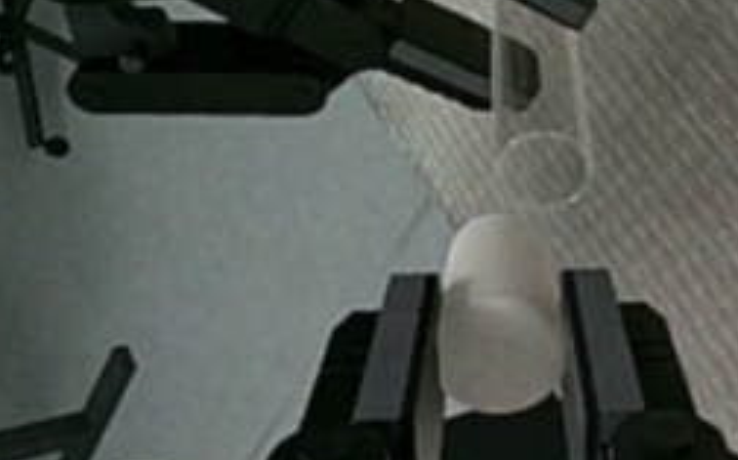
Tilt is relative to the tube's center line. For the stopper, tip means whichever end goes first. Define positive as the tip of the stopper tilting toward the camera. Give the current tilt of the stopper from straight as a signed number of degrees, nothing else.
-14.0
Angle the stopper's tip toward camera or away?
toward
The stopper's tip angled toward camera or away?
away
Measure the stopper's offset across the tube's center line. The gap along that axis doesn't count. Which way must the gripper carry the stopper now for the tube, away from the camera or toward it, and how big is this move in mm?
Away from the camera, 10.9 mm.
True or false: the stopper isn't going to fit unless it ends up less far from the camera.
False
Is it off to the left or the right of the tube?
left
